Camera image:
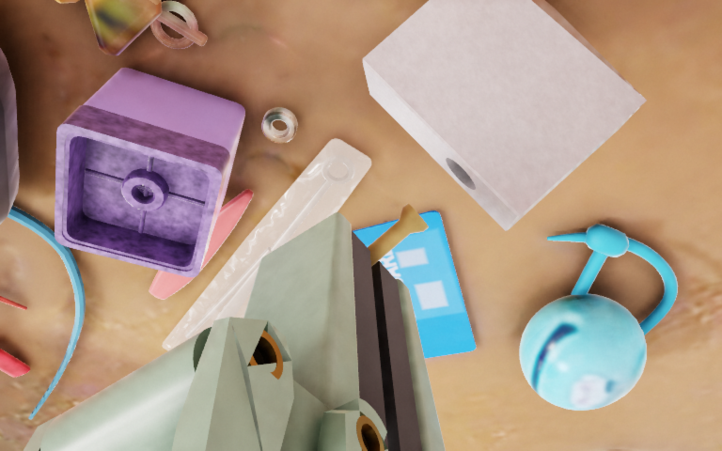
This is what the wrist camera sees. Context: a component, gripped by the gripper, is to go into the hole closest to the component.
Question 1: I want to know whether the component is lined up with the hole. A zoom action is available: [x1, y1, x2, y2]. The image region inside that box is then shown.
[350, 120, 510, 280]
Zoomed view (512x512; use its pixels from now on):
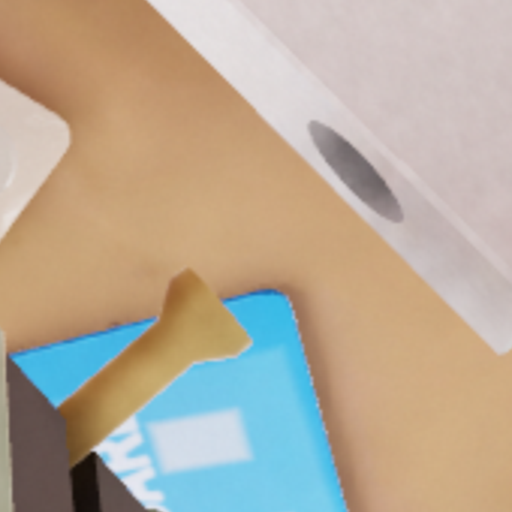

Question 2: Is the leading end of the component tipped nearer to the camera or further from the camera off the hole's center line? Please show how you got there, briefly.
If it were straight, the component would be seen about 82° from end-on
It's seen about 86° from end-on
Its back end leans 86 - 82 = 4° further from the camera, so its leading end points nearer to the camera
So: nearer

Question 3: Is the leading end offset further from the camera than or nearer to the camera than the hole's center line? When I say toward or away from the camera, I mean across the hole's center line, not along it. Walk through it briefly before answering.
Leading end at (219, 304), hole at (355, 172)
Gap along the axis ≈ 14.3 mm
Pushed straight in, it lands at (369, 169)
Its miss has a component of 12.6 px nearer to the camera
Scale that way ≈ 3.42 px/mm
Offset = 12.6 / 3.42 = 3.7 mm
So: nearer

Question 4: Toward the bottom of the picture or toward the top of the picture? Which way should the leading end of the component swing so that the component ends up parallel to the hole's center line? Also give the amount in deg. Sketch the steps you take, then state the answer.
Leading end at (219, 304)
10 mm back along its center line: (110, 397)
If it were straight, that would be at (113, 399)
The difference has a component of 3.4 px toward the top of the picture
At about 14.3 px/mm, that's 3.4 / 14.3 = 0.2 mm
Its back end leans asin(0.2 / 10) = 1° that way, so its leading end points toward the bottom of the picture
So: up, 1°
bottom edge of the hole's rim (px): (401, 222)
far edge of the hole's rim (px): (343, 182)
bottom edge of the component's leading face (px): (252, 343)
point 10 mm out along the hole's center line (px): (253, 263)
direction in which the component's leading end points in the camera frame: [0.76, -0.65, -0.02]
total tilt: 4°
